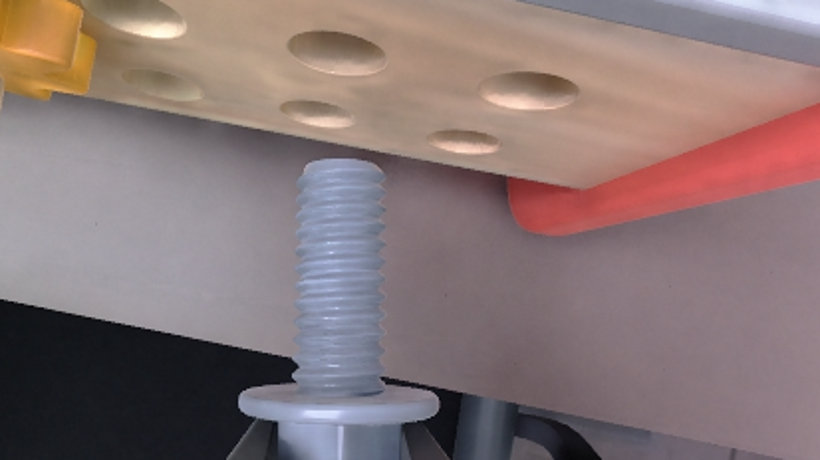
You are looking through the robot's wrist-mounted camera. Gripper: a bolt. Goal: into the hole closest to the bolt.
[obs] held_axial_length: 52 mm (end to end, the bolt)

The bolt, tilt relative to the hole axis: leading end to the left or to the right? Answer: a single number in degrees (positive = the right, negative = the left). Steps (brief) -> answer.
Leading end at (344, 167)
30 mm back along its center line: (342, 340)
If it were straight, that would be at (317, 338)
The difference has a component of 24.9 px to the right
At about 5.91 px/mm, that's 24.9 / 5.91 = 4.2 mm
Its back end leans asin(4.2 / 30) = 8° that way, so its leading end points to the left
=> -8
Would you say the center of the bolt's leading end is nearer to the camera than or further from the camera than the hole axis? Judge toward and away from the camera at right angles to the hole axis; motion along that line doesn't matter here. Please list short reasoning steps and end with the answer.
Leading end at (344, 167), hole at (337, 54)
Gap along the axis ≈ 18.6 mm
Pushed straight in, it lands at (359, 68)
Its miss has a component of 10.7 px further from the camera
Scale that way ≈ 2.33 px/mm
Offset = 10.7 / 2.33 = 4.6 mm
=> further
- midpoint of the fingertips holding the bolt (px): (337, 441)
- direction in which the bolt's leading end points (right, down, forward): [0.01, -0.99, 0.16]
